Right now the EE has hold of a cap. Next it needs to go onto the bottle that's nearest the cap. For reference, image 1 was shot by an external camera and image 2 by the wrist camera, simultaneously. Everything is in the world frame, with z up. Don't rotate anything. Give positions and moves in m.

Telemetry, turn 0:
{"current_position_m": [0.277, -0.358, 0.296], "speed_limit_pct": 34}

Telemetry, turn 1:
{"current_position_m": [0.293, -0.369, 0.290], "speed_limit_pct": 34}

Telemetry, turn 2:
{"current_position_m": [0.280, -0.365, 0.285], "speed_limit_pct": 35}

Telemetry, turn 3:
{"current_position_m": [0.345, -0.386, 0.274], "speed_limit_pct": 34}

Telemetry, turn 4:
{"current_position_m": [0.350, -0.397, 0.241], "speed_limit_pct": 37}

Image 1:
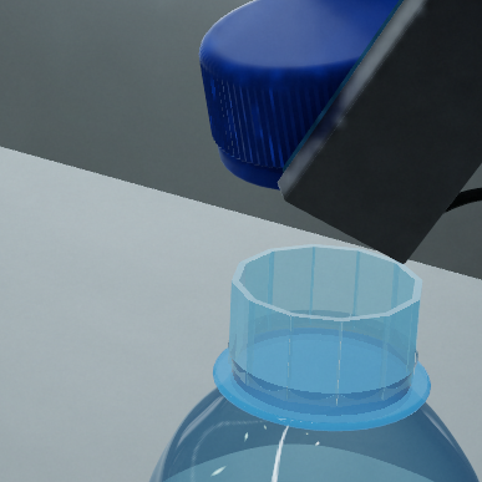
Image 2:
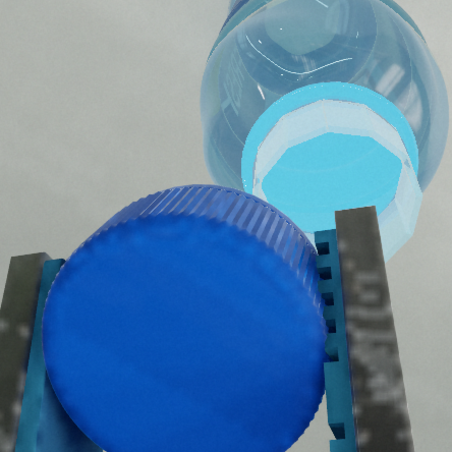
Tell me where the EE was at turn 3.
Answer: [0.345, -0.386, 0.274]

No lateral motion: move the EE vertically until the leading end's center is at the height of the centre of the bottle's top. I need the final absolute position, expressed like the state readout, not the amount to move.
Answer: [0.350, -0.397, 0.205]
